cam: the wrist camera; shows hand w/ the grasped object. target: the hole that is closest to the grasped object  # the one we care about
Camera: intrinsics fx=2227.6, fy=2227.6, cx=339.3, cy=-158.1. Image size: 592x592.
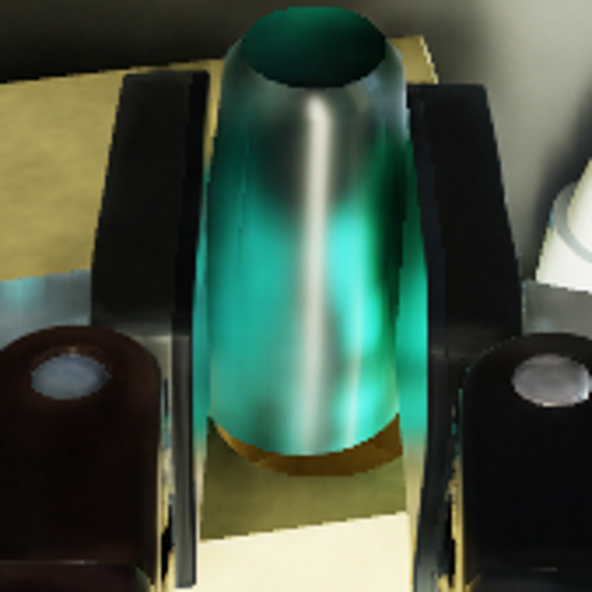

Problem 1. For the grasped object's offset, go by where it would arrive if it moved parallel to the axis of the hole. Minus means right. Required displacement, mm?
-1.8 mm
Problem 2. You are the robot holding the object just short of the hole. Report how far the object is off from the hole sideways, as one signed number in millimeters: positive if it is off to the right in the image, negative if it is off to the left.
-1.8 mm
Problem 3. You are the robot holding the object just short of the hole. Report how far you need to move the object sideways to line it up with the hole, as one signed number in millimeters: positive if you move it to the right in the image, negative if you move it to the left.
+1.8 mm
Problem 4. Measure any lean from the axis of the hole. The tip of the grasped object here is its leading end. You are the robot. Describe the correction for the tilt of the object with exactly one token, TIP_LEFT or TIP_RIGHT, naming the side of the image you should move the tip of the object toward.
TIP_RIGHT
